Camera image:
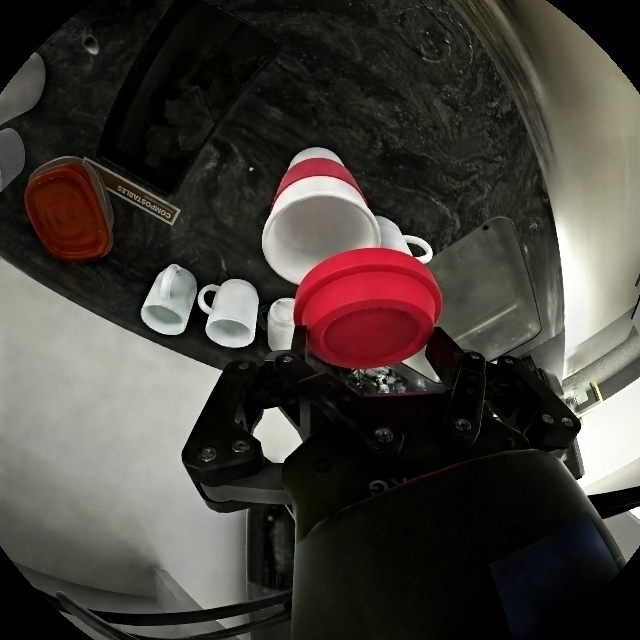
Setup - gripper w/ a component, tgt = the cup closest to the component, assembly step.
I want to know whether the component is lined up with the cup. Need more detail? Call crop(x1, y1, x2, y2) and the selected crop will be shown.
crop(170, 110, 510, 450)
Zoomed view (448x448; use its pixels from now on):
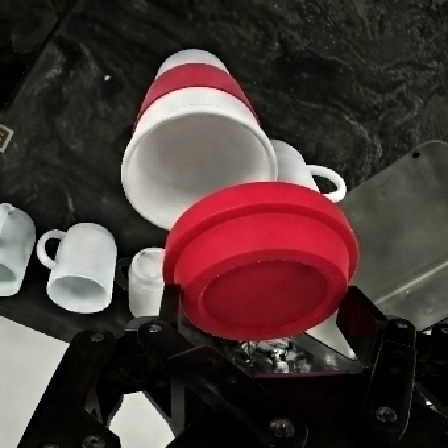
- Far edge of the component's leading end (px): (261, 304)
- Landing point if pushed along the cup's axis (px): (246, 195)
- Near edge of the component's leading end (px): (254, 180)
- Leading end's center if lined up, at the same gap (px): (204, 240)
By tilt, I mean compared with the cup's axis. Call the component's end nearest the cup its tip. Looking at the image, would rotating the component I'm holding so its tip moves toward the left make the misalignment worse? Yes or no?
No
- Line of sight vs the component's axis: 50 degrees
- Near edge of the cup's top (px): (185, 110)
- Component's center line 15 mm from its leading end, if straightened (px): (263, 278)
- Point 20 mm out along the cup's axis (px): (201, 202)
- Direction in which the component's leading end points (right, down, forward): [0.00, -0.80, 0.60]
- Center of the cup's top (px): (200, 180)
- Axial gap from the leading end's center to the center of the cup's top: 47.5 mm
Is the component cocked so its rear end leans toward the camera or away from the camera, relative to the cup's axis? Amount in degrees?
1 degree away
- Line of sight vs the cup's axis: 36 degrees
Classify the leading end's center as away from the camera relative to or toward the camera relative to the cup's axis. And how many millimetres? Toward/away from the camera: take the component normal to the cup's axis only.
15.9 mm away
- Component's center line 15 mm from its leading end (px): (262, 278)
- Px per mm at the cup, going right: 1.8
